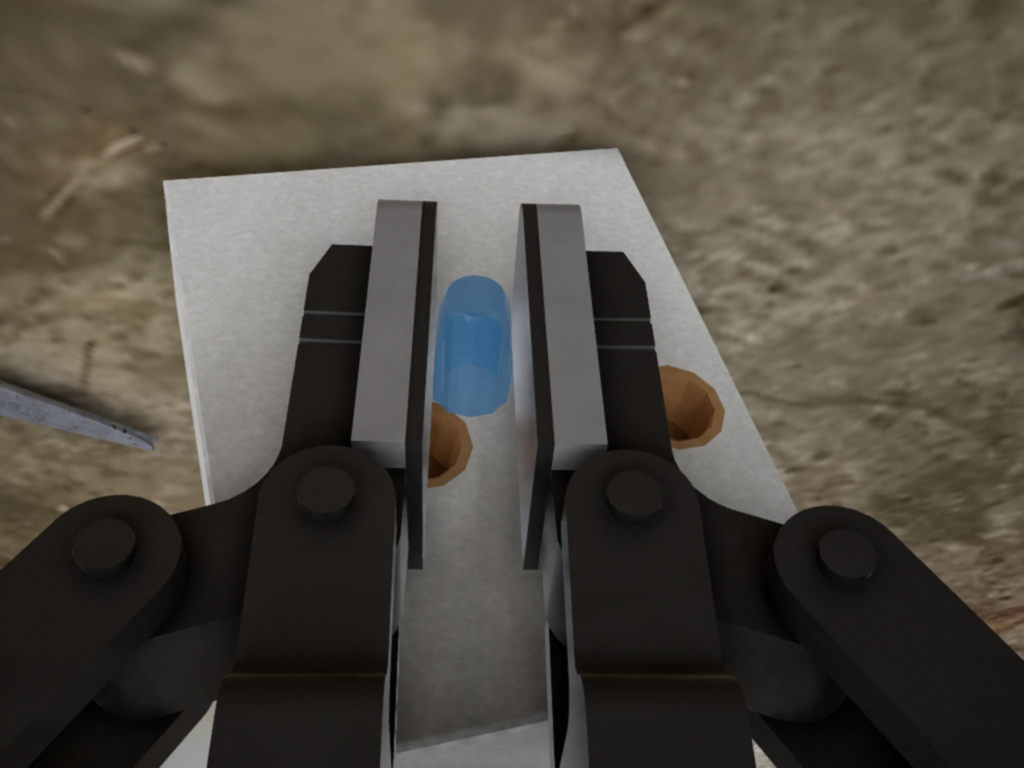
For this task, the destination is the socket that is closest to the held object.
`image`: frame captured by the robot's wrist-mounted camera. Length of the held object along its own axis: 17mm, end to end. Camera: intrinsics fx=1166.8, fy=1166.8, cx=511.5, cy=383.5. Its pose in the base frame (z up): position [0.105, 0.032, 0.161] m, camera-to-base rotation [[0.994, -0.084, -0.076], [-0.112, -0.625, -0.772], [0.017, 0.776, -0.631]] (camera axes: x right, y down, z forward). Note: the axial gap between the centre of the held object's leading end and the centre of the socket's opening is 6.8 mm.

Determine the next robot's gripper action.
Swing the held object's rear end 5° right, pivoting on its leading end. Shift the held object 5.9 mm left and 5.6 mm closer to the camera. Then push it straight in.
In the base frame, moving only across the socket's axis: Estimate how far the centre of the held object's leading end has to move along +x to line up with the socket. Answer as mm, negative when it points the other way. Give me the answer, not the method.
-6.3
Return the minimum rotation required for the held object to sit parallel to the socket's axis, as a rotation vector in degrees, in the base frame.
[2, -1, -5]
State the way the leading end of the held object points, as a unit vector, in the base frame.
[-0.18, -0.98, 0.04]
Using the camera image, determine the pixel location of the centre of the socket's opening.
[416, 442]
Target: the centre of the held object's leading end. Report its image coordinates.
[470, 386]
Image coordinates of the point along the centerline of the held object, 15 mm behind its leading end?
[475, 307]
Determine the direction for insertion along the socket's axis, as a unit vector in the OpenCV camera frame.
[-0.15, 0.63, 0.77]
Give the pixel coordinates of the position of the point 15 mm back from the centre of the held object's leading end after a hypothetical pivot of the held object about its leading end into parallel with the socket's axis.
[484, 311]
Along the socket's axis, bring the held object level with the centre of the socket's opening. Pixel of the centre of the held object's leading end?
[464, 417]
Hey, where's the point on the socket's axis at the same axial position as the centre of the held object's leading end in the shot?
[420, 412]
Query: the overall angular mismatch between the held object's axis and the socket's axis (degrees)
5°
